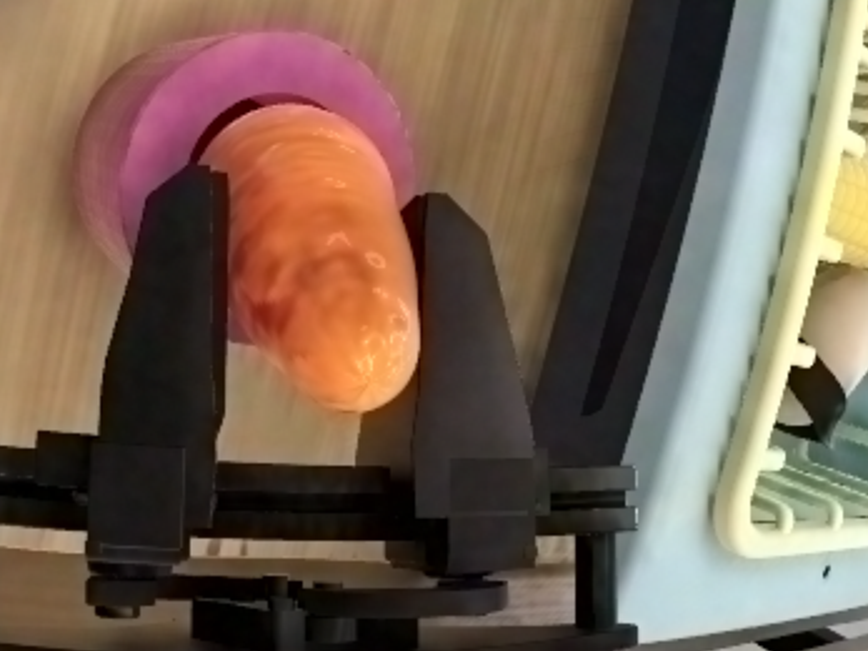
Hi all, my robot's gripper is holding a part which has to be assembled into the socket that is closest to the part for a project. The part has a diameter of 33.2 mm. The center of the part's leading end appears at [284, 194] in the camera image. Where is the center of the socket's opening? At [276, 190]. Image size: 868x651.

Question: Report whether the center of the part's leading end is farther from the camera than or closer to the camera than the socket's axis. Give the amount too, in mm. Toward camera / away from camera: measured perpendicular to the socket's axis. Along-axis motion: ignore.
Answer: Closer, 5.6 mm

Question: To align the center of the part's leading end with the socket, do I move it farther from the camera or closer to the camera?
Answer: Farther

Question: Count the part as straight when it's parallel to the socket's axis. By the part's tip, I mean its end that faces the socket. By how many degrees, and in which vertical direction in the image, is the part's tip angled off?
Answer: 17.0° up

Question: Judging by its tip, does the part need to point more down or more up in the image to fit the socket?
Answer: down

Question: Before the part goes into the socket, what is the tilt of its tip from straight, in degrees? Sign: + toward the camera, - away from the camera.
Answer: -8.5°

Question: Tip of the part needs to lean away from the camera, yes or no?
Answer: No

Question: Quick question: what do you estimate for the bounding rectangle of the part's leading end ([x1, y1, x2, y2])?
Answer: [190, 102, 376, 280]

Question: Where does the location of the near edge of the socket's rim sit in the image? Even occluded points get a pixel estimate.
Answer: [187, 164]

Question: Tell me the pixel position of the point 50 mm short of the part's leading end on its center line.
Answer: [351, 344]

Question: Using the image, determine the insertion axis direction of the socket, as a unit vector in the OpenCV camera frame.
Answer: [-0.47, -0.13, 0.87]

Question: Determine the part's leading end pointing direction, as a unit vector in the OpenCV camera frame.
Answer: [-0.24, -0.37, 0.90]

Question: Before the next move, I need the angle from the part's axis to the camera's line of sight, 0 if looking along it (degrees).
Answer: 22.5°

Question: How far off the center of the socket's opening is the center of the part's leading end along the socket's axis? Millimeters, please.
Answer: 17.1 mm

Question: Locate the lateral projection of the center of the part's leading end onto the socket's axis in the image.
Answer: [314, 201]
